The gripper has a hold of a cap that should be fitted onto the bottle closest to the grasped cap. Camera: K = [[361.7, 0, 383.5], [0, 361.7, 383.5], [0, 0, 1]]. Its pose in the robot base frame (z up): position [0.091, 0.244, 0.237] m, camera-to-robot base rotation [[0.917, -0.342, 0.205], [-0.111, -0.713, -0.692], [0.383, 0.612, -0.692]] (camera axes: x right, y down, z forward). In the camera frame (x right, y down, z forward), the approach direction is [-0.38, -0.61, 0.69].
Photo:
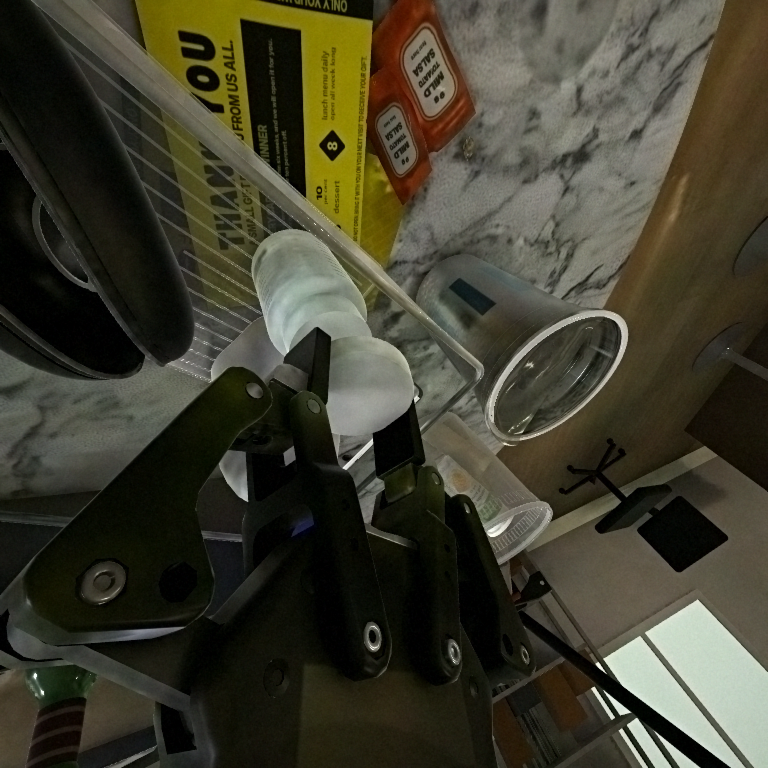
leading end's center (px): (355, 381)
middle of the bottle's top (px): (332, 350)
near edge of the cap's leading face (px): (334, 338)
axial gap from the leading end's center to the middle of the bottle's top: 26 mm
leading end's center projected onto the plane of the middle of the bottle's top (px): (337, 347)
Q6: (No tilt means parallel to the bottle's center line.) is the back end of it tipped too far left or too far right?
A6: left
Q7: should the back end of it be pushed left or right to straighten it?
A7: right
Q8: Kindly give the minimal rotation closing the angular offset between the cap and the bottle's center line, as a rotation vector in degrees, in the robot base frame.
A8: [1, 15, 0]
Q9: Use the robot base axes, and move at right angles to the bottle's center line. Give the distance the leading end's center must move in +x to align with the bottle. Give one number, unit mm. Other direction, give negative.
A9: -3
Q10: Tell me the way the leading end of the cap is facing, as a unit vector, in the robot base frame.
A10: [0.26, -0.02, -0.97]
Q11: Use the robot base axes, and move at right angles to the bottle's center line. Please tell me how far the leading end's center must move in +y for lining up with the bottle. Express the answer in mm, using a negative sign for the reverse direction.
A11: 0
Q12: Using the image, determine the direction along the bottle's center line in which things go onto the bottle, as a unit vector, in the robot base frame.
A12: [0.00, 0.00, -1.00]
